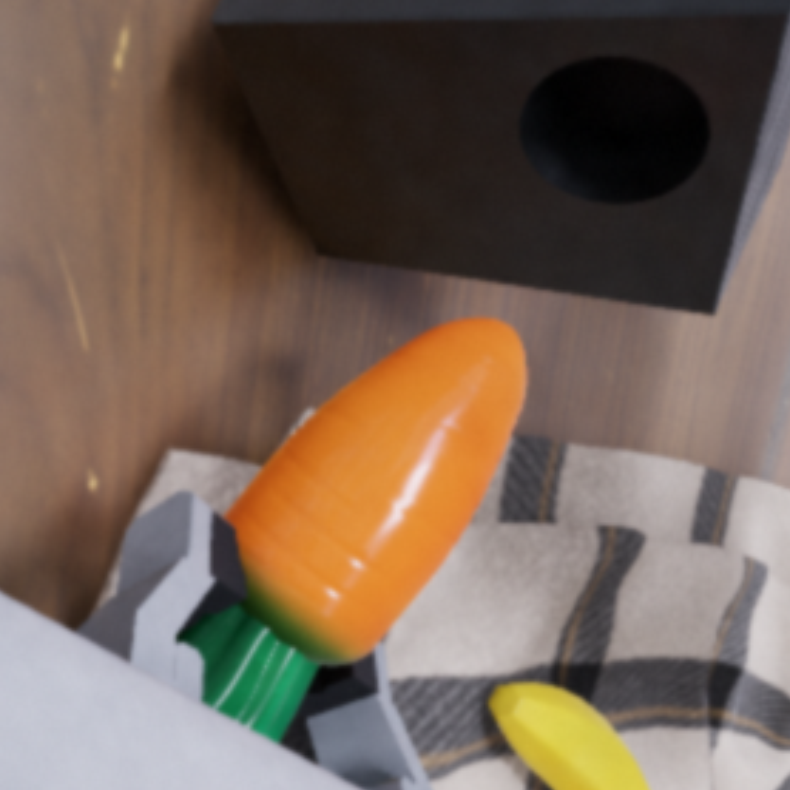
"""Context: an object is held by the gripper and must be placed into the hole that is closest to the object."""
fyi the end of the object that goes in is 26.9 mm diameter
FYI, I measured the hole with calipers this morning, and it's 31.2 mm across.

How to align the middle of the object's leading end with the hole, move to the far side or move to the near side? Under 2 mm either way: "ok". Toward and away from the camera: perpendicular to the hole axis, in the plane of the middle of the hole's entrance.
Near side
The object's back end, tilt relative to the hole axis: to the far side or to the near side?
Far side
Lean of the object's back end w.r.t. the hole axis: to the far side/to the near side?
Far side
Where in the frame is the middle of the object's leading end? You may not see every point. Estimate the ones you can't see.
x=508, y=327
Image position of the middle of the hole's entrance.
x=608, y=137
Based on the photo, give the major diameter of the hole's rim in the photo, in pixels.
190 px
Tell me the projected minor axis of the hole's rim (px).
147 px
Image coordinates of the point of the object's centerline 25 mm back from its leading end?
x=420, y=433
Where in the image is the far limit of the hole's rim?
x=579, y=199
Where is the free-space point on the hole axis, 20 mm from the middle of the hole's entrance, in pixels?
x=562, y=237
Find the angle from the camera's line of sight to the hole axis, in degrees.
48°
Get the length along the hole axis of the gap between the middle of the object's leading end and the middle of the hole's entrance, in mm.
30 mm
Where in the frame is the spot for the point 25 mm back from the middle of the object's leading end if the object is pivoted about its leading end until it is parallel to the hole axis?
x=453, y=445
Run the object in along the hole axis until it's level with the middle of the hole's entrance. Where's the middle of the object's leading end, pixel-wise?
x=570, y=192
